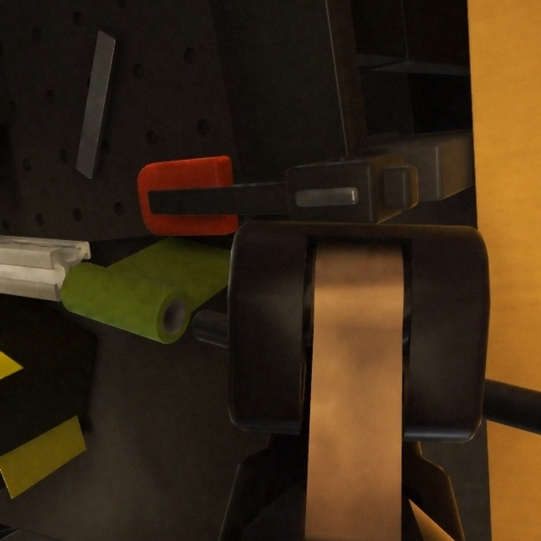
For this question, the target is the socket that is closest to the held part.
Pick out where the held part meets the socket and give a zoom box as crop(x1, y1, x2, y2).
crop(140, 280, 240, 380)
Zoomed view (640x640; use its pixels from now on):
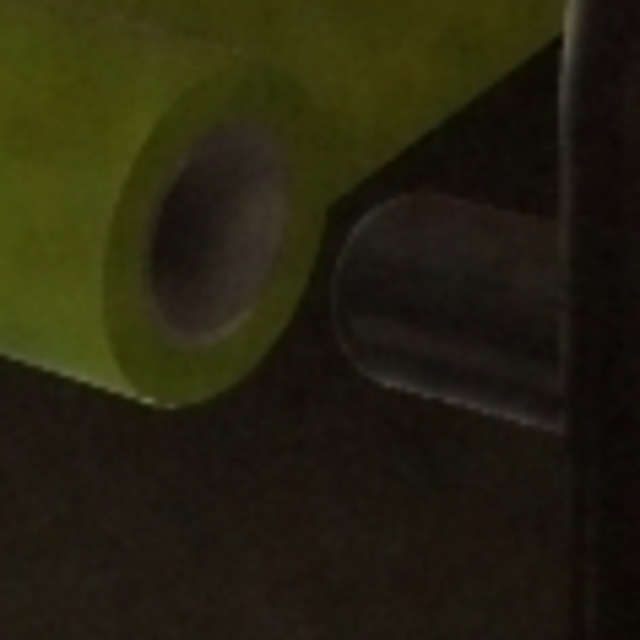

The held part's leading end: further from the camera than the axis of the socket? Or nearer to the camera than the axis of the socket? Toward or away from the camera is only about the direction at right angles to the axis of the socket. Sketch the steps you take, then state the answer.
Leading end at (370, 277), socket at (219, 233)
Gap along the axis ≈ 8.3 mm
Pushed straight in, it lands at (241, 238)
Its miss has a component of 22.9 px further from the camera
Scale that way ≈ 11.13 px/mm
Offset = 22.9 / 11.13 = 2.1 mm
Answer: Further

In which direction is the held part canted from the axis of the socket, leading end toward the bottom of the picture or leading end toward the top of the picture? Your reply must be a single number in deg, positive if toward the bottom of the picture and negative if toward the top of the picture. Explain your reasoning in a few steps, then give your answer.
Leading end at (370, 277)
10 mm back along its center line: (526, 318)
If it were straight, that would be at (532, 327)
The difference has a component of 7.1 px toward the top of the picture
At about 20.14 px/mm, that's 7.1 / 20.14 = 0.4 mm
Its rear end leans asin(0.4 / 10) = 2° that way, so its leading end points toward the bottom of the picture
Answer: +2

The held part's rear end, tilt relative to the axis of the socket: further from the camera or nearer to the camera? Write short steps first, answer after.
If it were straight, the held part would be seen about 57° from end-on
It's seen about 53° from end-on
Its rear end leans 57 - 53 = 4° nearer to the camera, so its leading end points further from the camera
Answer: Nearer
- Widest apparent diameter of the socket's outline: 211 px
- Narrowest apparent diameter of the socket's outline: 122 px
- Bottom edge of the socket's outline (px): (186, 334)
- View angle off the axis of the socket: 55°
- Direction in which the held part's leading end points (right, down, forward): [-0.83, -0.16, 0.53]
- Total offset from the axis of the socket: 2.1 mm
